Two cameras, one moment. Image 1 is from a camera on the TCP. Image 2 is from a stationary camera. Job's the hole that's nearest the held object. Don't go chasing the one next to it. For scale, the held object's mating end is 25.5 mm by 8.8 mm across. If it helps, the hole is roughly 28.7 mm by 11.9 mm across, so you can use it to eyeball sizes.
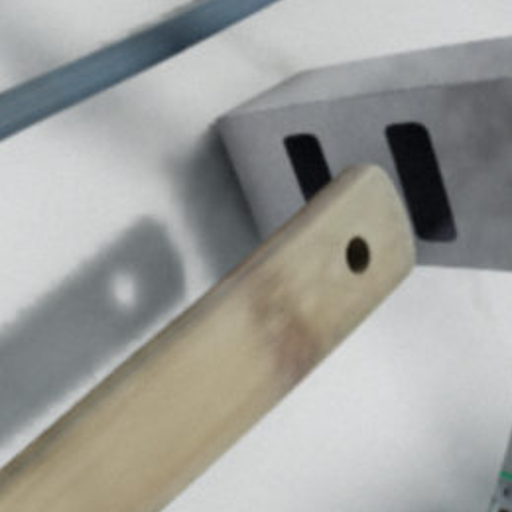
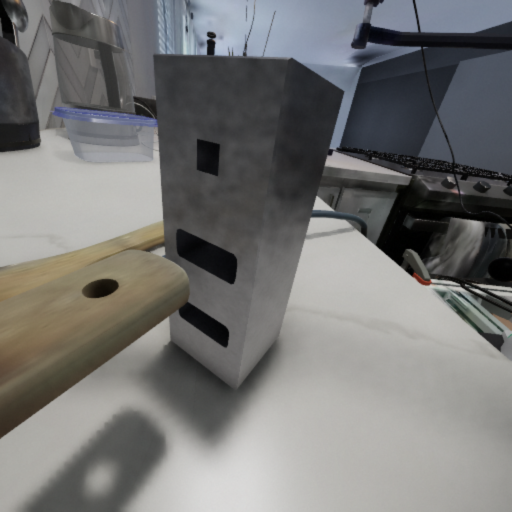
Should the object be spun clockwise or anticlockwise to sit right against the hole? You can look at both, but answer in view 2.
clockwise

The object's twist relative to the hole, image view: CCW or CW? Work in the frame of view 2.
CCW

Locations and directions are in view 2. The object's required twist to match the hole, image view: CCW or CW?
CW

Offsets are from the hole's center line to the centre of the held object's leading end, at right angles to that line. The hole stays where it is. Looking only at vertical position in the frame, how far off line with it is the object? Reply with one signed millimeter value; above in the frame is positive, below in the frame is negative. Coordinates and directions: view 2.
+1.6 mm

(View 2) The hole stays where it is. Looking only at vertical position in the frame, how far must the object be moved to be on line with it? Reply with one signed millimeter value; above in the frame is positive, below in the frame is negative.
-1.6 mm

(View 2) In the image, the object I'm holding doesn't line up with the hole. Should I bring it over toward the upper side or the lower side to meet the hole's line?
lower

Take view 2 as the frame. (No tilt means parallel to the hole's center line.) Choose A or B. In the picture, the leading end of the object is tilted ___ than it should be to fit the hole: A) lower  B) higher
B

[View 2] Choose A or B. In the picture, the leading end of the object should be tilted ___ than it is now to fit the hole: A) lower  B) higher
A

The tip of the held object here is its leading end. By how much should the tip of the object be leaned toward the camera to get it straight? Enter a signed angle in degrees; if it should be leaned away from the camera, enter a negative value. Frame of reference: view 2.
3°

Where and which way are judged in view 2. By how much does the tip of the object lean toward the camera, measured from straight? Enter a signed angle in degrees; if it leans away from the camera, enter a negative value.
-3°

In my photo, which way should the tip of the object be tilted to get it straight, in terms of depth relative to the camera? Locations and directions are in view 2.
Toward the camera
